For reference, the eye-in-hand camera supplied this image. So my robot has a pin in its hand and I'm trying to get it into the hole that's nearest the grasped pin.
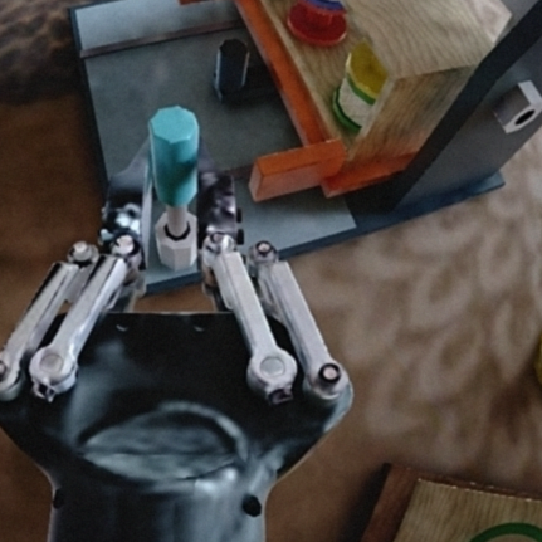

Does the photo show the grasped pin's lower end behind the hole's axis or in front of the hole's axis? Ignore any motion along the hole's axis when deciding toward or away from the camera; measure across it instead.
In front
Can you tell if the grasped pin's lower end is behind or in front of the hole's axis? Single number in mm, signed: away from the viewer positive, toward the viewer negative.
-2.6
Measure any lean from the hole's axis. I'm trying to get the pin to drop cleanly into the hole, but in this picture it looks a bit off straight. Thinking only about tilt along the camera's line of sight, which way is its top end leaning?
Away from the camera
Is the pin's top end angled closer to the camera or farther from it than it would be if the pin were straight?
It's angled farther from the camera.
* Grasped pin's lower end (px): [177, 232]
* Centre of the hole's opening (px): [177, 228]
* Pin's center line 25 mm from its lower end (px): [176, 207]
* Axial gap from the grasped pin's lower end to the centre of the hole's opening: 1.7 mm
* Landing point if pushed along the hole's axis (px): [177, 233]
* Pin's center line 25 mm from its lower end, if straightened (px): [176, 212]
